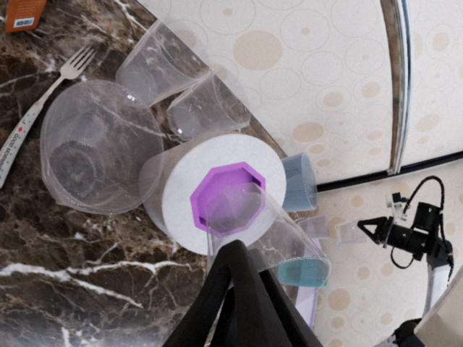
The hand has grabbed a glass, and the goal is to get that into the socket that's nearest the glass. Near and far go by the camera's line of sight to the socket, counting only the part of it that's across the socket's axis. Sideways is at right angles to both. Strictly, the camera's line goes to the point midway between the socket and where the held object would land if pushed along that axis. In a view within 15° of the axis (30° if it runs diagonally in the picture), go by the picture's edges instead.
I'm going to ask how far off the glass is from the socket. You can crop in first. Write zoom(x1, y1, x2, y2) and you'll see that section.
zoom(170, 150, 330, 310)
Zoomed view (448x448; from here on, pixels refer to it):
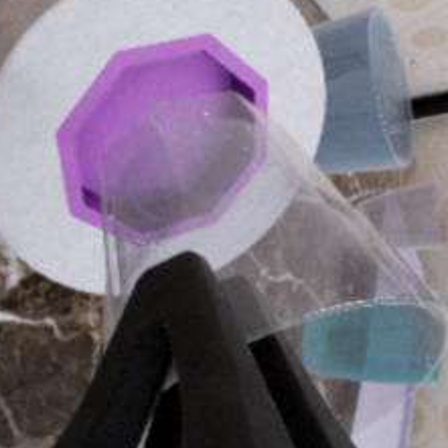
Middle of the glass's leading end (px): (193, 172)
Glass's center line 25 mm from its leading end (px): (215, 223)
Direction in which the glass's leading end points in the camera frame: [-0.23, -0.48, 0.85]
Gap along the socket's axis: 12.4 mm
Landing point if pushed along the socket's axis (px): (178, 156)
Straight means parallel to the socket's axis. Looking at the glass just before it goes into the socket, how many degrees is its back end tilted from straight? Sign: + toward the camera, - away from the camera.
-2°
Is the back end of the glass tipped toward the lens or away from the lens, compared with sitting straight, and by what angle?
Away from the lens, 2°
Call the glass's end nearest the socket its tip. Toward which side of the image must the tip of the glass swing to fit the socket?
Left
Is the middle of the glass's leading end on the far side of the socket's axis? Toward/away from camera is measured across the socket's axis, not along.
Yes
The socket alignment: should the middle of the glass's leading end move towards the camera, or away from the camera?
Towards
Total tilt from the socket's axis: 13 degrees
